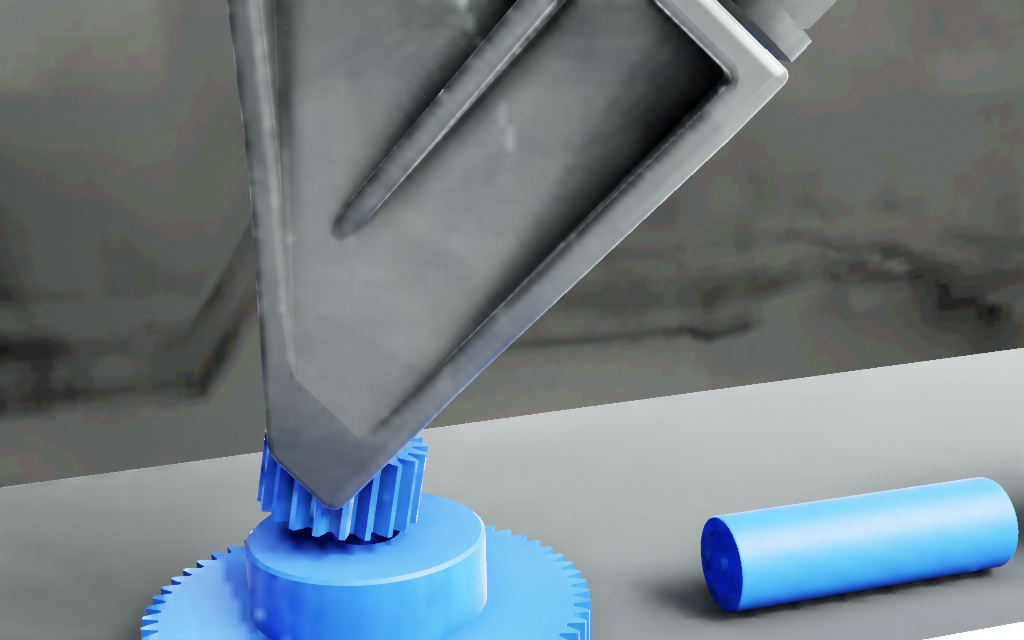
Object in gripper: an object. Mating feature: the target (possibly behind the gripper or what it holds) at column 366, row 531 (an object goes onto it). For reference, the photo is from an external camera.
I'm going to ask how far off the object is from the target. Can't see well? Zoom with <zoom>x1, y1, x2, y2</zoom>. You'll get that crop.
<zoom>0, 170, 470, 640</zoom>
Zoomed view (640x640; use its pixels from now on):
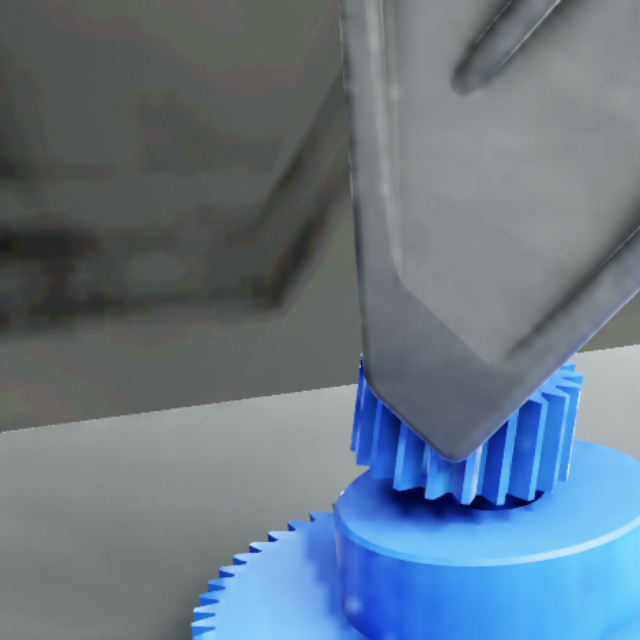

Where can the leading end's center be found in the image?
(461, 458)

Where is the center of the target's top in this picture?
(498, 492)

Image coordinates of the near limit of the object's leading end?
(461, 503)

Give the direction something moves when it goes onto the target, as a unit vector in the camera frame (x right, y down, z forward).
[0.02, 0.97, 0.23]

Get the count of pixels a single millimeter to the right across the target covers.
9.7

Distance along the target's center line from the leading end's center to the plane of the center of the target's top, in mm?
3.9 mm

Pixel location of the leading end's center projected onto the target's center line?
(497, 456)

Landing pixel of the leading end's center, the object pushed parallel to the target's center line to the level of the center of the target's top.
(462, 493)

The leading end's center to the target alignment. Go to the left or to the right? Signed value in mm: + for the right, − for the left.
3.7

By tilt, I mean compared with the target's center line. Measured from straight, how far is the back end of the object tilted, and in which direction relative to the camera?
2°, toward the camera
